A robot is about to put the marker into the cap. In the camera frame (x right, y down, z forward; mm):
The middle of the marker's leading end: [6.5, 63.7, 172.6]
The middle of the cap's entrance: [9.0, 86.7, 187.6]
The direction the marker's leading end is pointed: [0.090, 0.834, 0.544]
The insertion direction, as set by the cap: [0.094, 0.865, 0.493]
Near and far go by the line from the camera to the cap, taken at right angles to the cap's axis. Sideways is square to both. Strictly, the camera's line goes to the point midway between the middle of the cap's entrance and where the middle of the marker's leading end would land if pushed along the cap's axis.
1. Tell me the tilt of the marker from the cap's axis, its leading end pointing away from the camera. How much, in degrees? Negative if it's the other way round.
3
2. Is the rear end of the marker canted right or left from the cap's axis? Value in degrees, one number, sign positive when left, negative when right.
0
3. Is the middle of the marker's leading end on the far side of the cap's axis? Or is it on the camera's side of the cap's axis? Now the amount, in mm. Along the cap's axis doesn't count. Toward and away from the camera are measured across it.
camera's side, 1.6 mm
